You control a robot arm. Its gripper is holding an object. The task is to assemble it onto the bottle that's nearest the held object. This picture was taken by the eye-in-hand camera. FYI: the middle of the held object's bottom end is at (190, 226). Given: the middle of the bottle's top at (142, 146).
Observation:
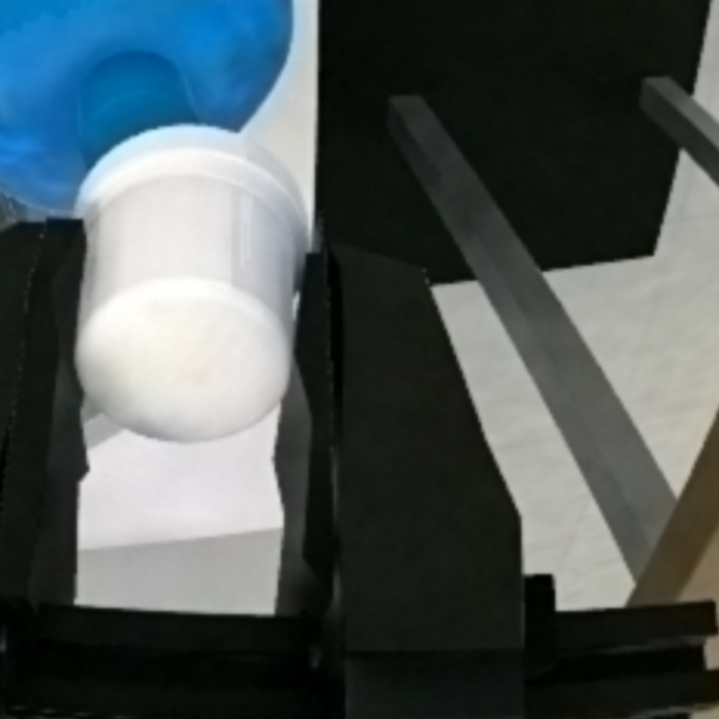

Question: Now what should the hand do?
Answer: Swing the object's tail end 8° right, pivoting on its leading end. Move the object 3.6 mm left. Then guide it straight on.
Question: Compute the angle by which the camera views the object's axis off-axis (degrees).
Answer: 34°
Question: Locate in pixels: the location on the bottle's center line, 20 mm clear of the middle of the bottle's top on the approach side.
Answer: (158, 237)
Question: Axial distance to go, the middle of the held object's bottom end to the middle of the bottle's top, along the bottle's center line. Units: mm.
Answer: 19.1 mm
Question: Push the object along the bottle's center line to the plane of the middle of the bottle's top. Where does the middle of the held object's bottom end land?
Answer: (170, 140)
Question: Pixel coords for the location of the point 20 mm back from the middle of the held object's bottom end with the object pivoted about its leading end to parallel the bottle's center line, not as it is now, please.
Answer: (217, 347)
